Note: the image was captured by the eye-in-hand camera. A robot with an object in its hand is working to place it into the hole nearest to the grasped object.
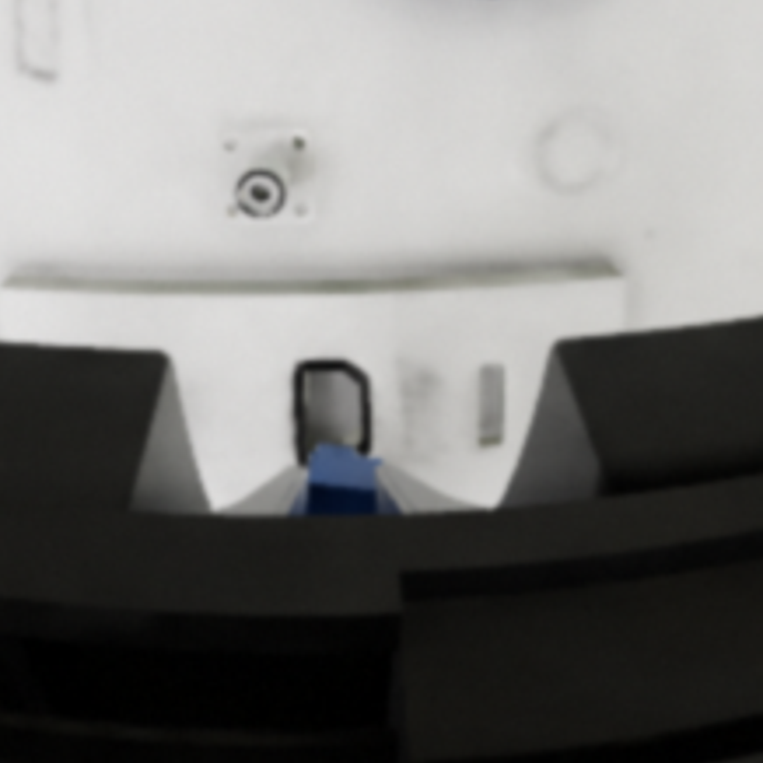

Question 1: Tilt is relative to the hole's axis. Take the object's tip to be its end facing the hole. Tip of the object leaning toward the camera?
No

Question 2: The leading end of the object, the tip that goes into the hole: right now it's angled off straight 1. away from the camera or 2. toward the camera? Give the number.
1

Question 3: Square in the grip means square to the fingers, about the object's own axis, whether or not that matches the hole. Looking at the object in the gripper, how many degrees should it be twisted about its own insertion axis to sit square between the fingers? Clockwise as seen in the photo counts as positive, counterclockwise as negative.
-8°

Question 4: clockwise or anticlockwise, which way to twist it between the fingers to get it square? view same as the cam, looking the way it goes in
anticlockwise

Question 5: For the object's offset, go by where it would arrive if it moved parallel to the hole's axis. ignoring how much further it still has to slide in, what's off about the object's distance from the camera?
it's too far

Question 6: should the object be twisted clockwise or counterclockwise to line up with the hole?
counterclockwise
